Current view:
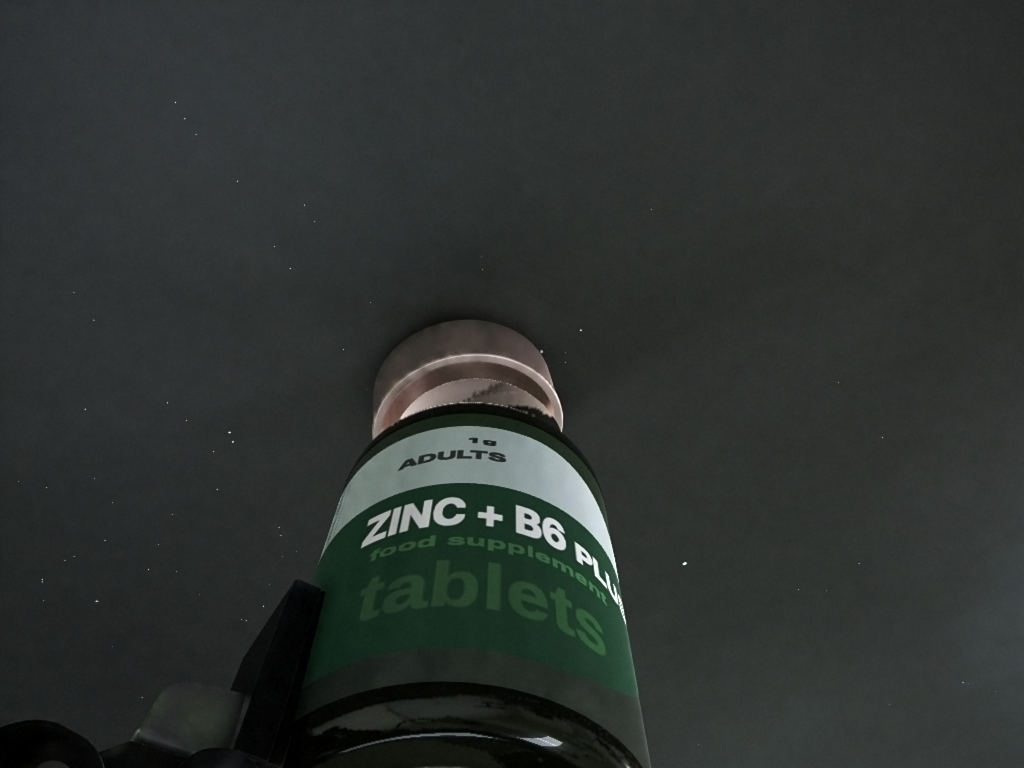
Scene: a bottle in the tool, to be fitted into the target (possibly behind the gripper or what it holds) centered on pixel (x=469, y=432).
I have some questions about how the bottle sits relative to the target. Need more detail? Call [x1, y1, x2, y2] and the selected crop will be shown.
[220, 188, 800, 768]
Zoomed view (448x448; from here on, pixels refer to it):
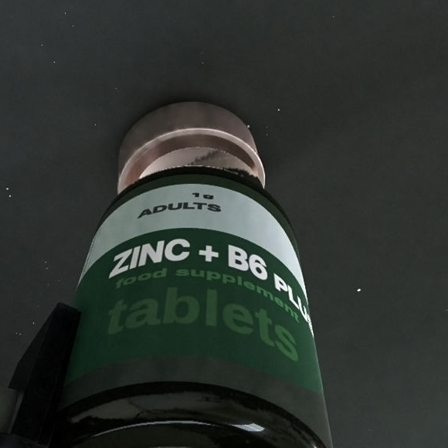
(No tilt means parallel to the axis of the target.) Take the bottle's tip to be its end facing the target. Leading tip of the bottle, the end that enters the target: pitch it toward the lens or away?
Toward the lens
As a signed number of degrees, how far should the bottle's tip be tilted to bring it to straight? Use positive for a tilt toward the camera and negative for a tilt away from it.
+10°
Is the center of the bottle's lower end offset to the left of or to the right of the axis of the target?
Right
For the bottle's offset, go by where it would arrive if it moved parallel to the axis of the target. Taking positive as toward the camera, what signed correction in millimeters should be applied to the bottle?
+2.8 mm
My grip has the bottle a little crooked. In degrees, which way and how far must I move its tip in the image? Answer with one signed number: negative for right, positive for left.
7°
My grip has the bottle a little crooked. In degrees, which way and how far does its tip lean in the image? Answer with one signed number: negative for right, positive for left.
-7°
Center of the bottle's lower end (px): (199, 206)
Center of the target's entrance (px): (192, 189)
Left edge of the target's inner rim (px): (124, 200)
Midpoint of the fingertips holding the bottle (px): (178, 378)
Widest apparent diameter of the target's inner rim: 135 px
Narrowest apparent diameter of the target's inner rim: 103 px
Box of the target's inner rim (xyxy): [124, 133, 258, 238]
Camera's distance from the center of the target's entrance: 22.0 cm
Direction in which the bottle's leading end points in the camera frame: [0.00, -0.45, 0.89]
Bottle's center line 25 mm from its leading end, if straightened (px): (208, 257)
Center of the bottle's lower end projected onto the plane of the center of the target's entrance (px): (197, 194)
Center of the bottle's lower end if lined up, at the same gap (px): (194, 201)
